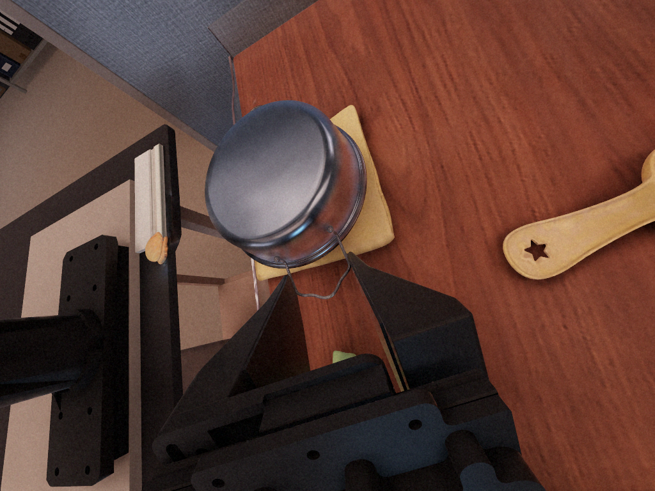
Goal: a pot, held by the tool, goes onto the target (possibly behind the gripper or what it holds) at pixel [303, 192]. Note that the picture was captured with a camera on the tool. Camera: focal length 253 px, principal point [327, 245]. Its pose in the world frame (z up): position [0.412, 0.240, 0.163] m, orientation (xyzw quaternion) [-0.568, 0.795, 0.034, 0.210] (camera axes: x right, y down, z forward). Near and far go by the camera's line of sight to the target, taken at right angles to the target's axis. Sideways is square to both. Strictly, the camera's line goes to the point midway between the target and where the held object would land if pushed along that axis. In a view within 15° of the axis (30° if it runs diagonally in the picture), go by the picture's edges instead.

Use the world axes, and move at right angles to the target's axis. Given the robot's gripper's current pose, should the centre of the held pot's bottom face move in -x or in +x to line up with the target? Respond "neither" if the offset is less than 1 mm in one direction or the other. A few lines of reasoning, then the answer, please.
Move down in the image ≈ -4.9 mm, along [-0.53, 0.85, 0.00]
Move away from the camera ≈ 6.3 mm, along [0.85, 0.53, 0.00]
x: -4.9 × -0.53 + 6.3 × 0.85 = 8.0 mm
=> +x

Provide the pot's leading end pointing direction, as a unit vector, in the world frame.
[-0.01, 0.00, -1.00]

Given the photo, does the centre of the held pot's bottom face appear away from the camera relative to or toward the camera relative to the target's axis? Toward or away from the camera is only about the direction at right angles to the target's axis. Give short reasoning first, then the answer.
Leading end at [291, 191], target at [303, 192]
Gap along the axis ≈ 19.7 mm
Pushed straight on, it lands at [305, 202]
Its miss has a component of 7.3 px toward the camera
Scale that way ≈ 1.16 px/mm
Offset = 7.3 / 1.16 = 6.3 mm
=> Toward

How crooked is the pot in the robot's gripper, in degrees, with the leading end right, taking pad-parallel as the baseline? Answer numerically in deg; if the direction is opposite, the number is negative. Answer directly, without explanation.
12

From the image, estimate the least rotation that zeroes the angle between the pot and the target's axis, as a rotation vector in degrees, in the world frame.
[0, -1, 0]

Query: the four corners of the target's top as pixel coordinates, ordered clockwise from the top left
[239, 160], [353, 103], [393, 236], [254, 279]

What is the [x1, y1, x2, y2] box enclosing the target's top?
[239, 103, 393, 279]

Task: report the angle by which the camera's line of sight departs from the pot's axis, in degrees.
38 deg

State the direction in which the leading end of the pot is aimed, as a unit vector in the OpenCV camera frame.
[0.37, 0.20, 0.91]

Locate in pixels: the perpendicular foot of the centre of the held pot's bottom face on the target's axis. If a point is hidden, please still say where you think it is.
[289, 180]

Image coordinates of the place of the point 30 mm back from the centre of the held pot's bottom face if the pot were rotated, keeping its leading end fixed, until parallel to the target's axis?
[263, 170]
